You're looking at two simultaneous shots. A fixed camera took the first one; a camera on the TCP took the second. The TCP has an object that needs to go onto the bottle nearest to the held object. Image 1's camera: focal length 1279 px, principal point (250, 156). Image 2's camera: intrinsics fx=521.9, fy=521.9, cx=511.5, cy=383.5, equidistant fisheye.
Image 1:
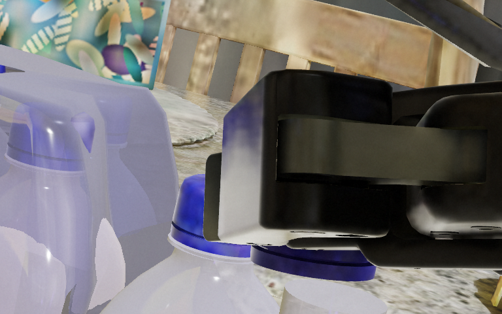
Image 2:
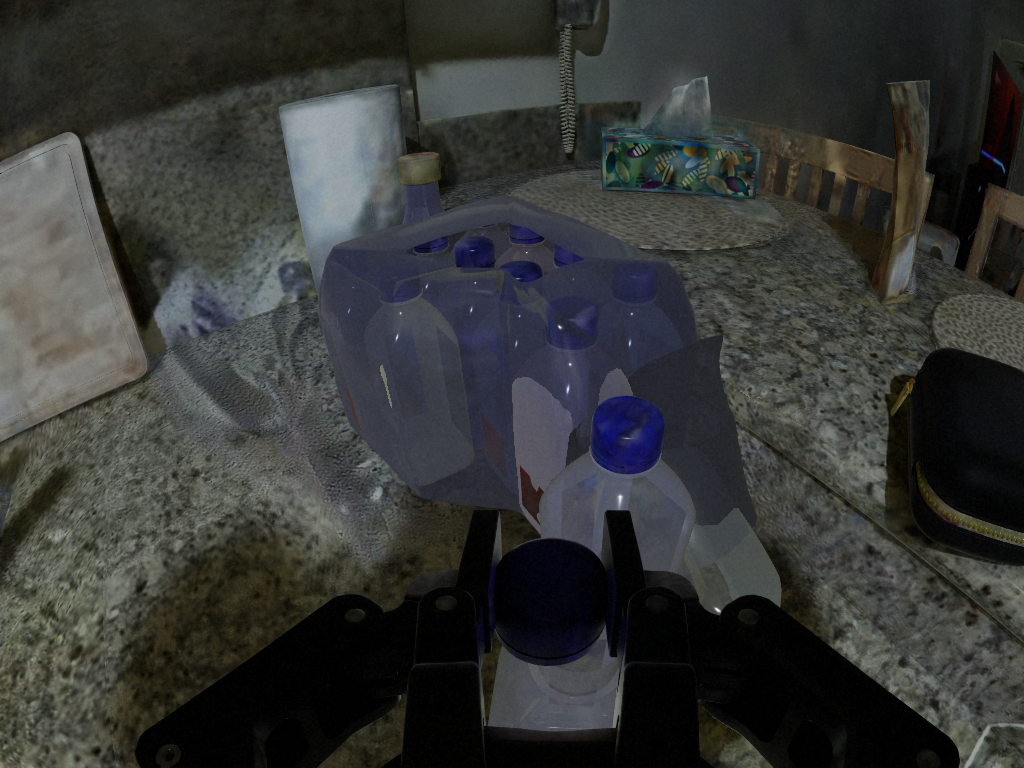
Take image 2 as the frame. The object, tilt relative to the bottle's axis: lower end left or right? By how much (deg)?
Right, 1 degree

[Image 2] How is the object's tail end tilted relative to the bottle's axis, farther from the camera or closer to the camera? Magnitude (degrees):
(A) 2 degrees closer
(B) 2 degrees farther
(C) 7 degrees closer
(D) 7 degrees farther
D

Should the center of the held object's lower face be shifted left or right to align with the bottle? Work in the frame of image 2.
Right

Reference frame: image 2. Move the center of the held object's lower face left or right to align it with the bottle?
Right
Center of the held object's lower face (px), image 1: (312, 268)
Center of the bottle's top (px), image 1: (336, 296)
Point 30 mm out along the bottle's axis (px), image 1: (363, 179)
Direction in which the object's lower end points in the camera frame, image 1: [-0.15, 0.99, 0.08]
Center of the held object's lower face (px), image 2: (549, 619)
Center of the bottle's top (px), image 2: (581, 631)
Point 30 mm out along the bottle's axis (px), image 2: (587, 576)
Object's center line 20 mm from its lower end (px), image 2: (549, 574)
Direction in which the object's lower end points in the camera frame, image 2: [0.05, 0.87, 0.49]
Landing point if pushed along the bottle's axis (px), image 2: (549, 630)
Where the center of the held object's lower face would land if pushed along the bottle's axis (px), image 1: (305, 294)
